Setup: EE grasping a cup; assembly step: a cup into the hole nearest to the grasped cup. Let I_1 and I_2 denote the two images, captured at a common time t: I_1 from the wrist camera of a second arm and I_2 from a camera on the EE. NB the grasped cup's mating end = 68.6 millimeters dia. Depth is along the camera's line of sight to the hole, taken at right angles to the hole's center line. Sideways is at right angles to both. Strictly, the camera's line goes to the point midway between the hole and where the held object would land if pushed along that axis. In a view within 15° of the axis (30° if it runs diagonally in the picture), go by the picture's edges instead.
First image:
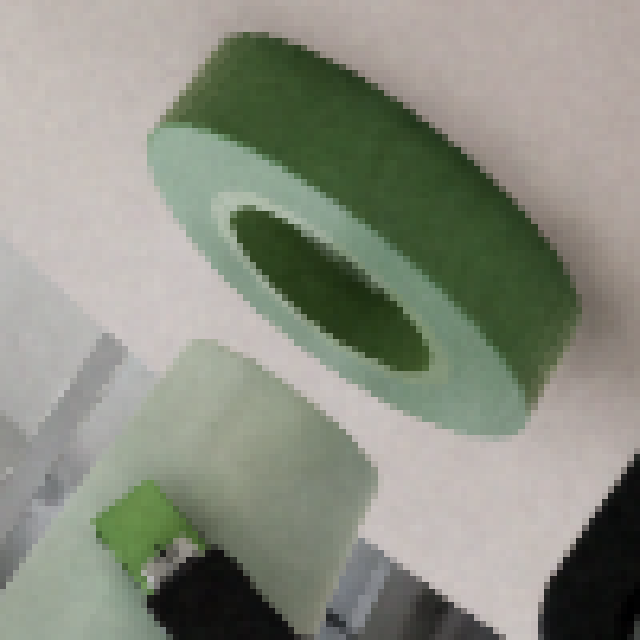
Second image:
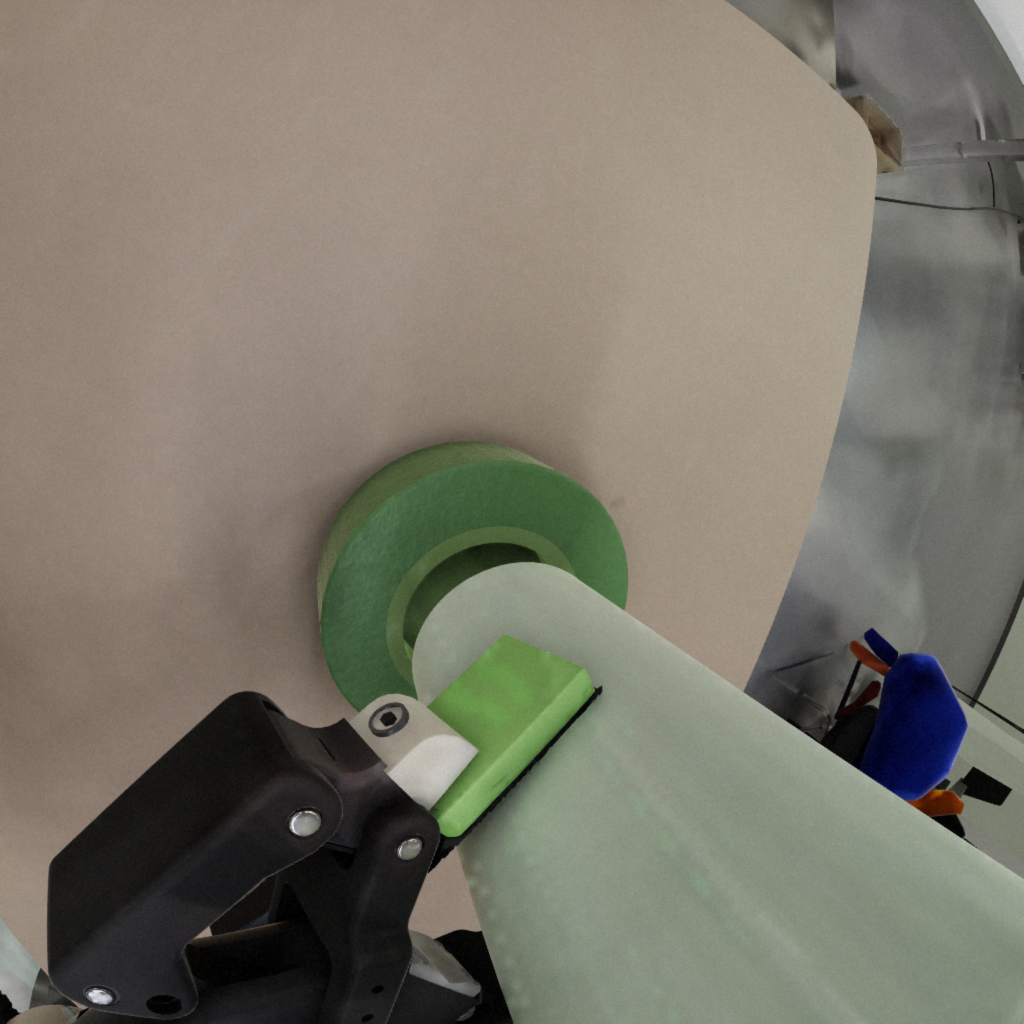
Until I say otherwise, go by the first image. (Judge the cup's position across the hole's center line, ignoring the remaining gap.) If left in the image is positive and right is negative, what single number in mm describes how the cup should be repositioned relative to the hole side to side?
+7.0 mm

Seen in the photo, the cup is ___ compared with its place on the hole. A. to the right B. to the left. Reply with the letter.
A

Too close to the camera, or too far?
Too far.
